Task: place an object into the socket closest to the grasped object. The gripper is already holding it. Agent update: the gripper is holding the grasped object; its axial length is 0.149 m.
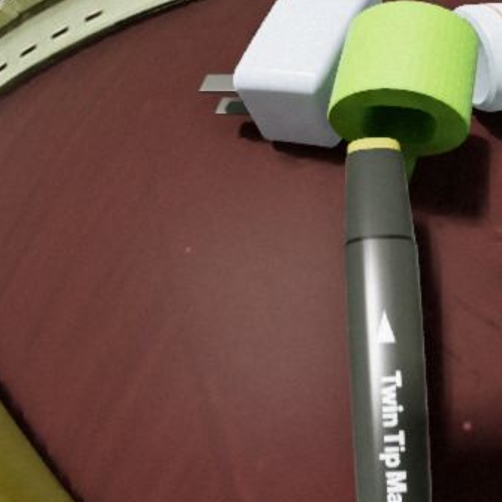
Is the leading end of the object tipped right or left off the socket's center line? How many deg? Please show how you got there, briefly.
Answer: Leading end at [373, 148]
50 mm back along its center line: [387, 363]
If it were straight, that would be at [341, 362]
The difference has a component of 45.2 px right
At about 5.0 px/mm, that's 45.2 / 5.0 = 9.0 mm
Its back end leans asin(9.0 / 50) = 10° that way, so its leading end points left
So: 10 degrees left
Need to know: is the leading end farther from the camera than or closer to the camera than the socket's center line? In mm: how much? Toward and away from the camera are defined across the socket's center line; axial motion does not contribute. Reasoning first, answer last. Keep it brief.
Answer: Leading end at [373, 148], socket at [397, 125]
Gap along the axis ≈ 4.8 mm
Pushed straight in, it lands at [376, 131]
Its miss has a component of 9.0 px farther from the camera
Scale that way ≈ 2.24 px/mm
Offset = 9.0 / 2.24 = 4.0 mm
So: 4.0 mm farther
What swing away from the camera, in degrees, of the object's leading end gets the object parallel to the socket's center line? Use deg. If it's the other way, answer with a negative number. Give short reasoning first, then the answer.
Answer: If it were straight, the object would be seen about 60° from end-on
It's seen about 58° from end-on
Its back end leans 60 - 58 = 2° closer to the camera, so its leading end points farther from the camera
So: -2
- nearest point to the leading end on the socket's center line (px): [394, 142]
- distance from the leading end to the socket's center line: 5.7 mm
